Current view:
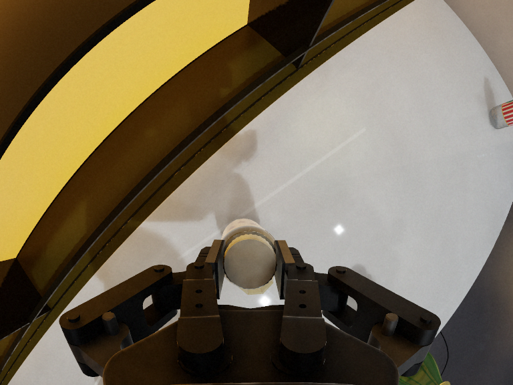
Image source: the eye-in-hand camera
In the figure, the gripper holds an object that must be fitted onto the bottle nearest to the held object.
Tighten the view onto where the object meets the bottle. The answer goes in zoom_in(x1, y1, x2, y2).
zoom_in(190, 180, 320, 310)
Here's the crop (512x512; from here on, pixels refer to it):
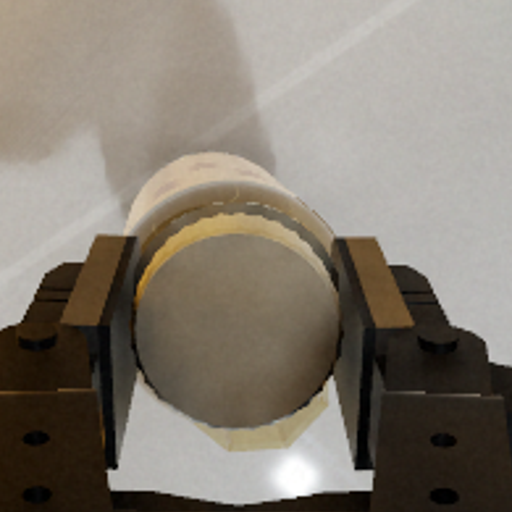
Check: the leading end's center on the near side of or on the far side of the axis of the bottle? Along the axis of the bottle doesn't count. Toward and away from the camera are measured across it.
near side
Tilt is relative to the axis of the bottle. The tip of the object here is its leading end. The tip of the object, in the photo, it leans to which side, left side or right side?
right
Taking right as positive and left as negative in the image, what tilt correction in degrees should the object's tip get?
-3°
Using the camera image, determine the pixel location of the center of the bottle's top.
(255, 382)
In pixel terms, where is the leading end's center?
(235, 307)
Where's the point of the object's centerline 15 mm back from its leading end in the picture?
(236, 331)
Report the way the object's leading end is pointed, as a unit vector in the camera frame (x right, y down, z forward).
[-0.03, 0.04, 1.00]
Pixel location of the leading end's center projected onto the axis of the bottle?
(260, 399)
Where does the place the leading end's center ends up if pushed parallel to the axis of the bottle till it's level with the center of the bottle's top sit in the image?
(232, 294)
